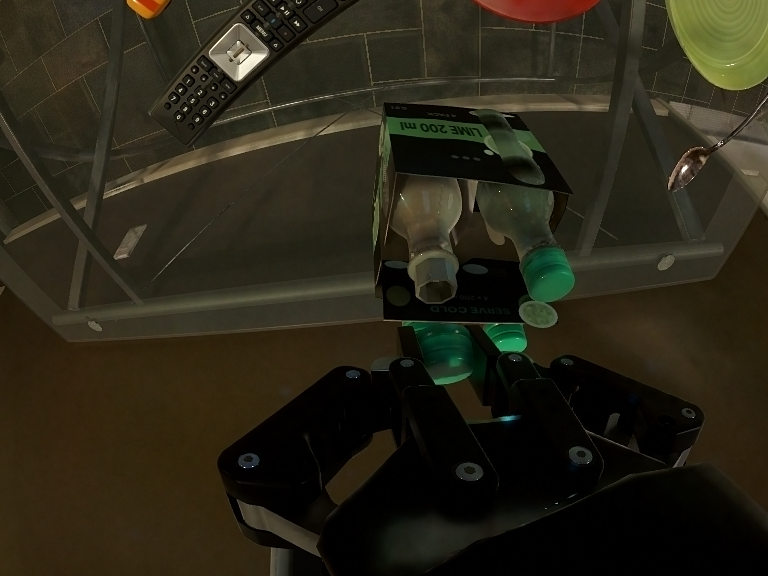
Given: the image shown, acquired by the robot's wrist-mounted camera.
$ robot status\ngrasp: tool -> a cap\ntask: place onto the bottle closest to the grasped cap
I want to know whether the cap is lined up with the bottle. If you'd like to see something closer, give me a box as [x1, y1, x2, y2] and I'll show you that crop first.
[310, 250, 490, 430]
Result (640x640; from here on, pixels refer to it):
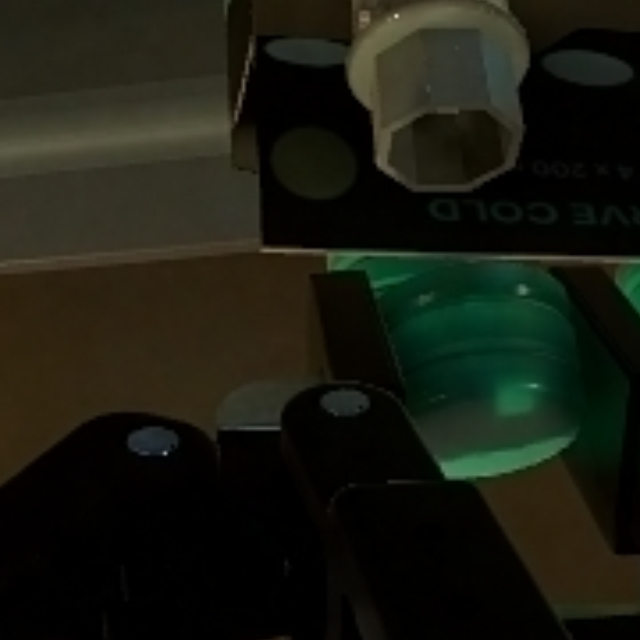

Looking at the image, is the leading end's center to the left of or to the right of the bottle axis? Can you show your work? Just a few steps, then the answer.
Leading end at (465, 315), bottle at (450, 148)
Gap along the axis ≈ 26.8 mm
Pushed straight on, it lands at (443, 144)
Its miss has a component of 6.2 px to the left
Scale that way ≈ 7.36 px/mm
Offset = 6.2 / 7.36 = 0.8 mm
So: left

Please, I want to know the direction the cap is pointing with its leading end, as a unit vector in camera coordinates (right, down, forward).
[-0.03, -0.79, 0.62]

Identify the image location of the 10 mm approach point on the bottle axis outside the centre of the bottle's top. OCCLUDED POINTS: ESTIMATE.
(458, 208)

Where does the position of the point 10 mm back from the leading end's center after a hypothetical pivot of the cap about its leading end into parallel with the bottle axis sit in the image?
(474, 386)
